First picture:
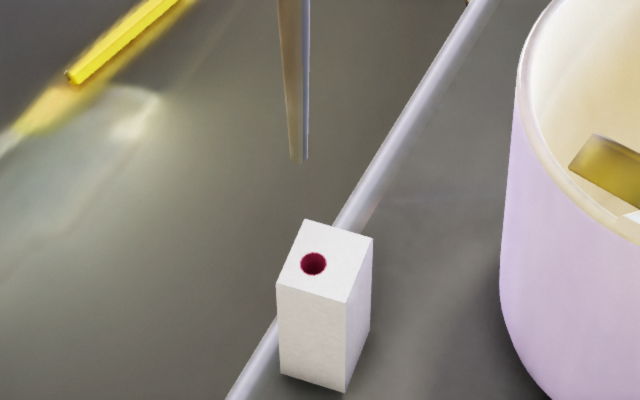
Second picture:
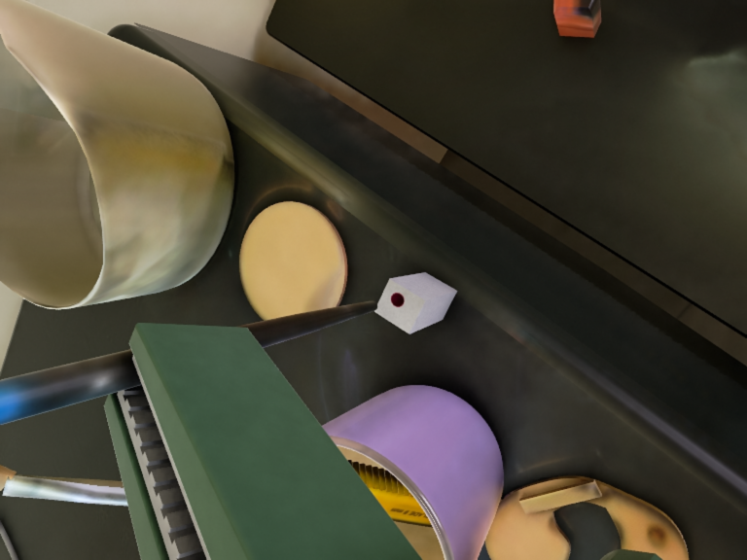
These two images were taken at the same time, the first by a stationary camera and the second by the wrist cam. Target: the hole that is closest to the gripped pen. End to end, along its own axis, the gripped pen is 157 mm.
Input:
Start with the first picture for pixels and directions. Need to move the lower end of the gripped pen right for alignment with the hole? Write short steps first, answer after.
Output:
Leading end at (299, 159), hole at (313, 263)
Gap along the axis ≈ 33.6 mm
Pushed straight in, it lands at (301, 243)
Its miss has a component of 11.4 px left
Scale that way ≈ 4.2 px/mm
Offset = 11.4 / 4.2 = 2.7 mm
So: yes
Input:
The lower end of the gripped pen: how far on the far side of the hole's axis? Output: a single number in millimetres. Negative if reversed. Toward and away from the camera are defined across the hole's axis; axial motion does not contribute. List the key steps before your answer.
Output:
The first picture: leading end at (299, 159), hole at (313, 263)
The second picture: leading end at (374, 305), hole at (397, 299)
Let g be the gap along the axis, d the offset away from the first picture's camera, and s the offset to the right in the first picture
s ≈ -2.7 mm
In the first picture it looks 23.2 mm out along the axis: 0.55 g + 0.84 d + 0.01 s = 23.2
In the second picture it looks 9.1 mm out along the axis: 0.44 g - 0.83 d + 0.35 s = 9.1
Solving: g = 33.6 mm, d = 5.7 mm
So: 5.7
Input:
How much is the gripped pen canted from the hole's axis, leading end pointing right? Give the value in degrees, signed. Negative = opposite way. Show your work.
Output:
Leading end at (299, 159)
30 mm back along its center line: (295, 71)
If it were straight, that would be at (296, 71)
The difference has a component of 0.8 px left
At about 4.85 px/mm, that's 0.8 / 4.85 = 0.2 mm
Its tail end leans asin(0.2 / 30) = 0° that way
So: 0
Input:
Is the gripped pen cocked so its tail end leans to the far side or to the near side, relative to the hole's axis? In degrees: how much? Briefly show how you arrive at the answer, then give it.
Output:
Leading end at (299, 159)
30 mm back along its center line: (295, 71)
If it were straight, that would be at (296, 71)
The difference has a component of 0.6 px to the far side
At about 3.72 px/mm, that's 0.6 / 3.72 = 0.2 mm
Its tail end leans asin(0.2 / 30) = 0° that way
So: 0°
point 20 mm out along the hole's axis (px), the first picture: (312, 215)
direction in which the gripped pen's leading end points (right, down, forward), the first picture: [0.01, 0.58, 0.81]
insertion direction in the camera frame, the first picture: [0.01, 0.58, 0.81]
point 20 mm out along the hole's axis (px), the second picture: (376, 305)
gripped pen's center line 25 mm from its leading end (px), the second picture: (338, 314)
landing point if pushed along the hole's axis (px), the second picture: (409, 295)
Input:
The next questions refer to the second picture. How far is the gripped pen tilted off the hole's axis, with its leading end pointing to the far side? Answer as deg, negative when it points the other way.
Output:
0
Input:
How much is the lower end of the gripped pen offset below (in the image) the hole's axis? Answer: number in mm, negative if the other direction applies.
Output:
-0.3
